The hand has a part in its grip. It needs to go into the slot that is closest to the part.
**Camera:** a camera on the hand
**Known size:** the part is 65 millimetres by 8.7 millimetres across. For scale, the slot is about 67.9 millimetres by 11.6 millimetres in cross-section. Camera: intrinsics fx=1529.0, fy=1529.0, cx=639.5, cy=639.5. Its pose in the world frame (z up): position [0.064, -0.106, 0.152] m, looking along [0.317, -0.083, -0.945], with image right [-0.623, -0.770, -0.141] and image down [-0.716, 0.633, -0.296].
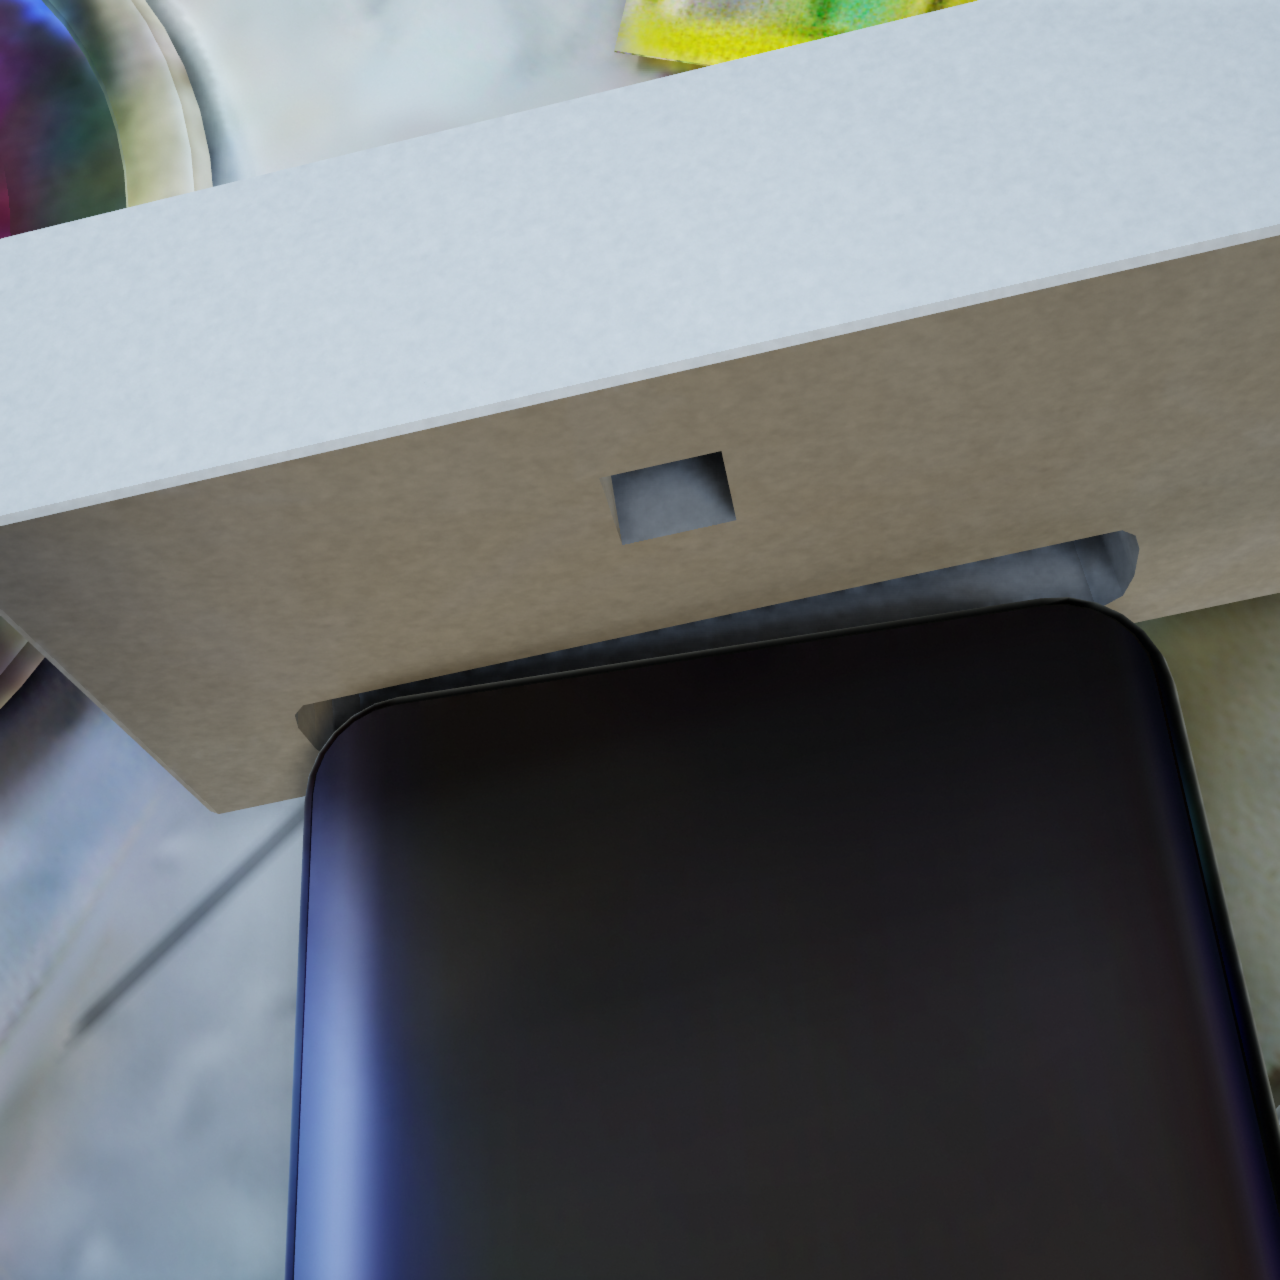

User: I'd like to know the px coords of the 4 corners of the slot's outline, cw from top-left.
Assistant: (284, 709), (1144, 525), (1128, 603), (335, 769)
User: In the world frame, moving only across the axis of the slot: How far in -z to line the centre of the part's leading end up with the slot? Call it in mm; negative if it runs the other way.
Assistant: 4.4
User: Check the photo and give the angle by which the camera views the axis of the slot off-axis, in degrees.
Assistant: 60.5°
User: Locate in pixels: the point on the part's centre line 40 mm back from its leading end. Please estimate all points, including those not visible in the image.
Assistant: (763, 1212)
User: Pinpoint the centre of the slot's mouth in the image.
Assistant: (713, 655)
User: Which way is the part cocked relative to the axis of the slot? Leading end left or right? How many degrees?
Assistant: Right, 5.2°
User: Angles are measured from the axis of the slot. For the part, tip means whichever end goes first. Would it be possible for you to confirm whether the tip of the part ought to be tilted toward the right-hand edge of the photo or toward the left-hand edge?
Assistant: It ought to be tilted toward the left-hand edge.
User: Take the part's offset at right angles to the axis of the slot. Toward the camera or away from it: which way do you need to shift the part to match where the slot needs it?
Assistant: Away
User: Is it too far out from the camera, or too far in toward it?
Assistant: Too far in toward the camera, 4.5 mm.
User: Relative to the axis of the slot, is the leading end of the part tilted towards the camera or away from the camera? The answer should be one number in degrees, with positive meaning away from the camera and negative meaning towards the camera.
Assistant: -3.7
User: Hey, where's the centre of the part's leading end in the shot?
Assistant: (714, 661)
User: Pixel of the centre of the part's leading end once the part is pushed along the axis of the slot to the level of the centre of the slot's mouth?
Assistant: (708, 627)
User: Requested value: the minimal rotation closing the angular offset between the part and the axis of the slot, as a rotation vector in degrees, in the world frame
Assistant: [3, 3, 5]
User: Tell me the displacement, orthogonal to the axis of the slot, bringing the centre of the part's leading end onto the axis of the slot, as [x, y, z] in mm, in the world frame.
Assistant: [-0.7, 0.6, -4.4]
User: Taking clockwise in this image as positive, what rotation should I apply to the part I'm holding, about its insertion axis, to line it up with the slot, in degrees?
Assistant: +3.4°
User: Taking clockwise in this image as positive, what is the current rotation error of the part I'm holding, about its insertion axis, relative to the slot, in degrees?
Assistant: -3.4°
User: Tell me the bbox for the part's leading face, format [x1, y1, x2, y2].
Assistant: [353, 587, 1101, 725]
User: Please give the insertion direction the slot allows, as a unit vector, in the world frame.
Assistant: [0.86, -0.47, -0.21]
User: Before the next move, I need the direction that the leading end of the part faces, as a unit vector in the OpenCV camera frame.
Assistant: [-0.06, -0.89, 0.44]
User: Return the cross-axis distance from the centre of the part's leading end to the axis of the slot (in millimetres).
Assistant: 4.5 mm
